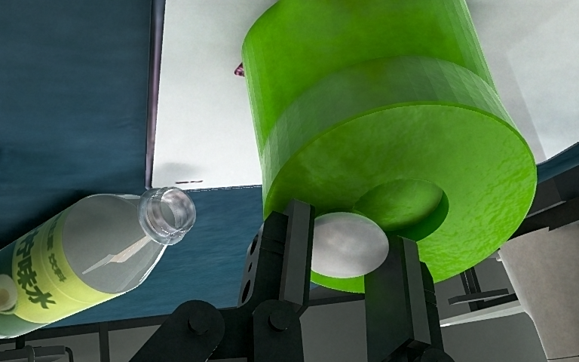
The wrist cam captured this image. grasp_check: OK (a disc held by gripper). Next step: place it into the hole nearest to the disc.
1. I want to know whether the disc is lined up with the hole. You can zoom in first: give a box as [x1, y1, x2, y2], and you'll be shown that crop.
[180, 12, 530, 362]
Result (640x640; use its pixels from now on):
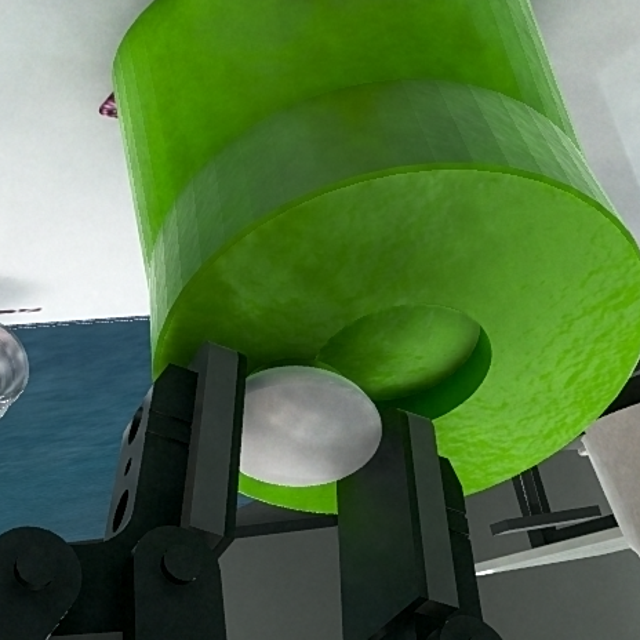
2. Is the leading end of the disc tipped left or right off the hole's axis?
Right
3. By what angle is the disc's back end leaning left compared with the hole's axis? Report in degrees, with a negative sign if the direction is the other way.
+8
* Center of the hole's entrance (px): (400, 370)
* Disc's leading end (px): (295, 396)
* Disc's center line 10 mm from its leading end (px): (296, 440)
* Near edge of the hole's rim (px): (388, 307)
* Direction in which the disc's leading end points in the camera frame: [0.07, -0.68, 0.73]
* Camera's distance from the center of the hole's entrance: 17.4 cm
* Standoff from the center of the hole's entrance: 2 mm
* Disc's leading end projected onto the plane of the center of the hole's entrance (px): (294, 388)
